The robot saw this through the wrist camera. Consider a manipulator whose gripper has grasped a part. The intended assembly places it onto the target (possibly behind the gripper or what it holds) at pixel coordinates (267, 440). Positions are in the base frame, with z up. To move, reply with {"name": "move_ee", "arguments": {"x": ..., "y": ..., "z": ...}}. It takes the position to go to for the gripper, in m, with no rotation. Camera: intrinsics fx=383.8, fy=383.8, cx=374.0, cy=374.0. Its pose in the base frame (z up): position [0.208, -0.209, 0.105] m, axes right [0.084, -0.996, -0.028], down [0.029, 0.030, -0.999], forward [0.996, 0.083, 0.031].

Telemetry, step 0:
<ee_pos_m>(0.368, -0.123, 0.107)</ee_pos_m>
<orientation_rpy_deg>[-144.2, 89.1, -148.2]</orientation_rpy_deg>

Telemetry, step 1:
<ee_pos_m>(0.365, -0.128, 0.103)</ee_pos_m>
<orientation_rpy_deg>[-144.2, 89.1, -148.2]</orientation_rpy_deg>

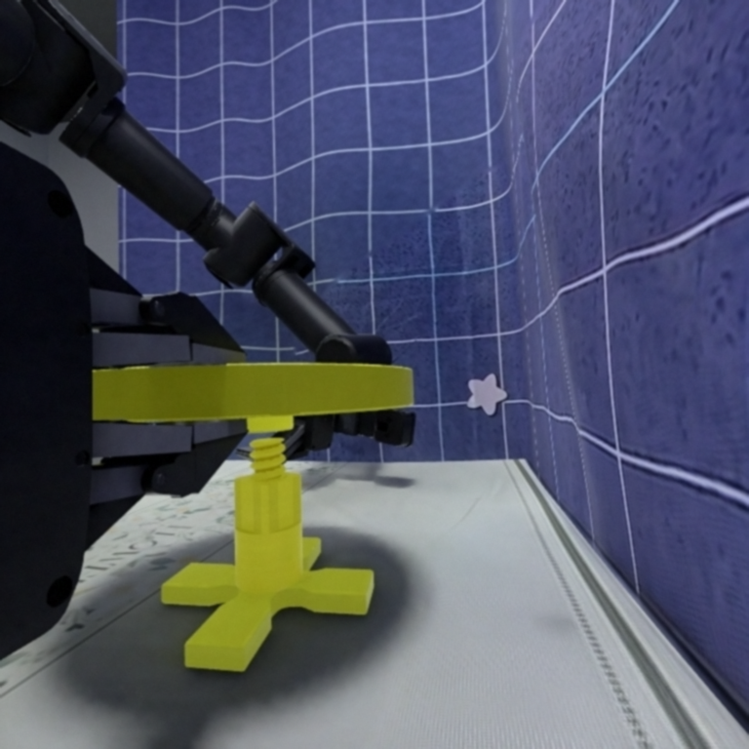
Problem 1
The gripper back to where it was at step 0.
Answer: {"name": "move_ee", "arguments": {"x": 0.368, "y": -0.123, "z": 0.107}}
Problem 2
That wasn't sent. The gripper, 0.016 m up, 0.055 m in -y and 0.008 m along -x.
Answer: {"name": "move_ee", "arguments": {"x": 0.357, "y": -0.183, "z": 0.119}}
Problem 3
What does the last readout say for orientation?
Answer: [-144.2, 89.1, -148.2]
